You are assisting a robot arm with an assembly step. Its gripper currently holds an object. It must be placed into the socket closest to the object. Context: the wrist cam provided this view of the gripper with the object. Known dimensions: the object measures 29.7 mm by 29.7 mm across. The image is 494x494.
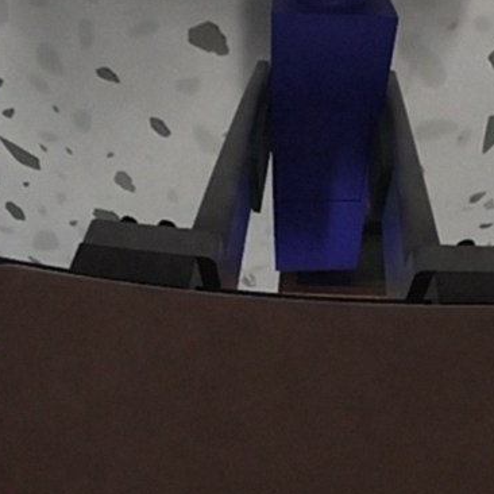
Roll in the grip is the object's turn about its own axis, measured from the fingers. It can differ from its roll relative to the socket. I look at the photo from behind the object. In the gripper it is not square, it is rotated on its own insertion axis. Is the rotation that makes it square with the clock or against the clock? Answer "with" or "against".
with

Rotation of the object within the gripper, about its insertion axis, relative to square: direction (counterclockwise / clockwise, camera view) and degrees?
counterclockwise, 6°

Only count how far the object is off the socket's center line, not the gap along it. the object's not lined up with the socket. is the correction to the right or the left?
to the right

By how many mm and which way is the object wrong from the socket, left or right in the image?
14.4 mm left

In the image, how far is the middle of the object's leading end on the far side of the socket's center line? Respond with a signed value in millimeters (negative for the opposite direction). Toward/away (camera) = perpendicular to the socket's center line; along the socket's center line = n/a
-0.8

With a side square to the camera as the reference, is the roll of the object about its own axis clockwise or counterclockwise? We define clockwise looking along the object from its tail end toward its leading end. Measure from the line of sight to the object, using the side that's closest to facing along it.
Counterclockwise

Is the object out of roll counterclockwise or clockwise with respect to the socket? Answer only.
Counterclockwise

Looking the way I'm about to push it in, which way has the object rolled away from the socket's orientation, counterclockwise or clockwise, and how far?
Counterclockwise, 5°.

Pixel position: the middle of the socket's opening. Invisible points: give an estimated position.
[349, 244]

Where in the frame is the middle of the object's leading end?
[313, 239]

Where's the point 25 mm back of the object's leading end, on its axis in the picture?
[316, 194]

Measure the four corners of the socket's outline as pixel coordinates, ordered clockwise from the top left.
[309, 211], [388, 215], [394, 280], [306, 277]

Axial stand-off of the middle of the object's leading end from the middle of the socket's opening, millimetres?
1.9 mm

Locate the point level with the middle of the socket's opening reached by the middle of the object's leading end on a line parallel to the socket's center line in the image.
[313, 242]

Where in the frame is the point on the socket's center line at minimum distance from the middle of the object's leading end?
[350, 241]

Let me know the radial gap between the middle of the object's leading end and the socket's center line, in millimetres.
14.4
